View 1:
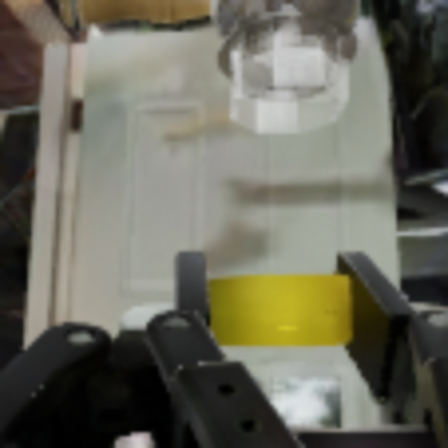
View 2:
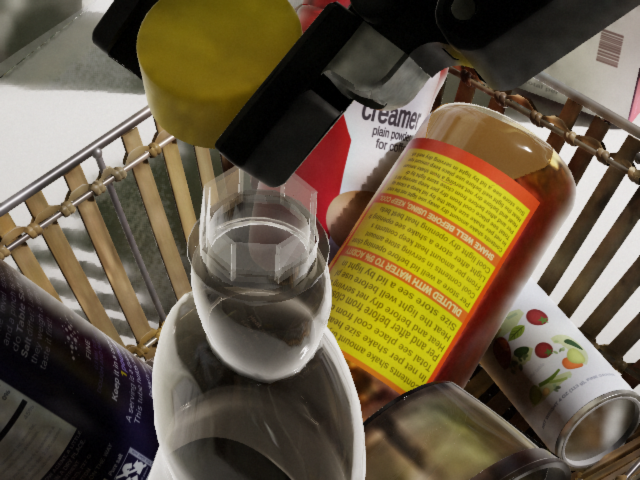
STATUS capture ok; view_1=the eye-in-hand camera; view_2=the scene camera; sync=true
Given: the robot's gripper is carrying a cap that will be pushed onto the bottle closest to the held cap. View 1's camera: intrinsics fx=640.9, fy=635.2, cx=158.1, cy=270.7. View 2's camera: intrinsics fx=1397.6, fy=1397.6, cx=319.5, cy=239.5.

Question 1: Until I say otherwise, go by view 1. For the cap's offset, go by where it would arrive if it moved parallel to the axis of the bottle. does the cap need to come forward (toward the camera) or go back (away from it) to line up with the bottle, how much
forward, 7.8 mm

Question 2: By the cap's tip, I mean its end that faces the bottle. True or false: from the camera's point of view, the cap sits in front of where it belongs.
False

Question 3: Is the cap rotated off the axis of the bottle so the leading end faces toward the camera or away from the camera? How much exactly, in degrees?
9° toward

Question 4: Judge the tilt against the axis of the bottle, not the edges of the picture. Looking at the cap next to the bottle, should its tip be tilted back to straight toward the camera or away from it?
Its tip should be tilted back away from the camera.
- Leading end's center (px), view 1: (277, 278)
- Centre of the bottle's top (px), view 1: (287, 110)
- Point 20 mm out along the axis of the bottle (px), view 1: (289, 185)
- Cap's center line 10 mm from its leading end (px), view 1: (278, 318)
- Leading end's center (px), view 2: (226, 85)
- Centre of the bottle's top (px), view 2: (259, 204)
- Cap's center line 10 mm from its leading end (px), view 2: (222, 54)
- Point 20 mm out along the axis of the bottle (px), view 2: (260, 143)
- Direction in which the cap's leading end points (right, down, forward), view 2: [0.04, 0.56, 0.83]
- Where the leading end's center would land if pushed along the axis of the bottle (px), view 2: (228, 217)
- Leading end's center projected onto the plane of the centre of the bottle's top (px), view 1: (274, 125)

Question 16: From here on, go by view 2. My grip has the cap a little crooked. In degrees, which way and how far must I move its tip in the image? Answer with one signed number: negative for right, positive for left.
5°

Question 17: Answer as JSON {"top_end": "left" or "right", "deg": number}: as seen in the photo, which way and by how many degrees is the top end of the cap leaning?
{"top_end": "left", "deg": 5}
